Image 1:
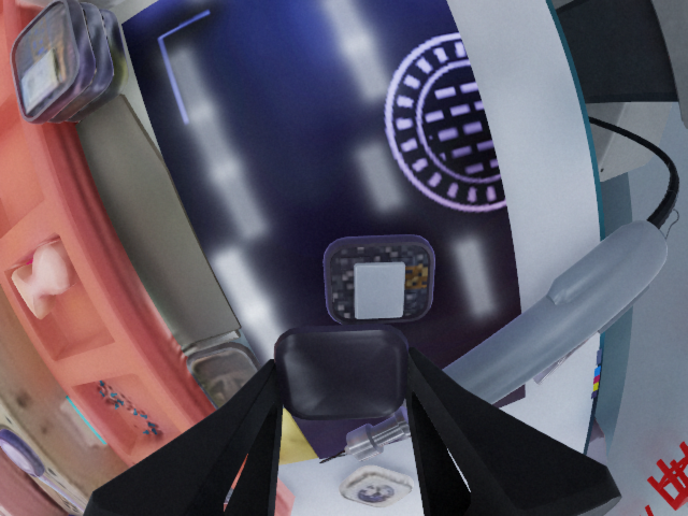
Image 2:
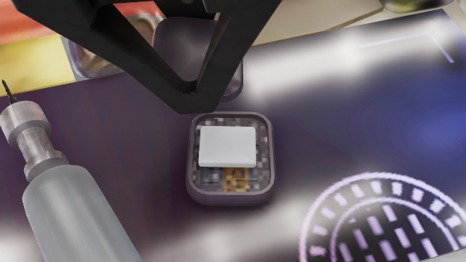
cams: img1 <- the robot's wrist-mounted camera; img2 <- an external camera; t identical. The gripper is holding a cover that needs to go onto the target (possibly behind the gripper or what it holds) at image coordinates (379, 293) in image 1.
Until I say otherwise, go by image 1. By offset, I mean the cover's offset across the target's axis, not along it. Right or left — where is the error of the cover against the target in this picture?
Left
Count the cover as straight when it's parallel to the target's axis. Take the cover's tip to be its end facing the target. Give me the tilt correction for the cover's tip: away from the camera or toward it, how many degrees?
Toward the camera, 6°
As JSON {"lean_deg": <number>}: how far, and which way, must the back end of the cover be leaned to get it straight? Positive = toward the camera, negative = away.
{"lean_deg": -6}
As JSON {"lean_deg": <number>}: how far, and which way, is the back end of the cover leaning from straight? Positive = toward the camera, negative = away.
{"lean_deg": 6}
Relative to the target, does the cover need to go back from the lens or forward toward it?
Forward toward the lens, 10.9 mm.
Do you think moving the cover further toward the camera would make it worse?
No
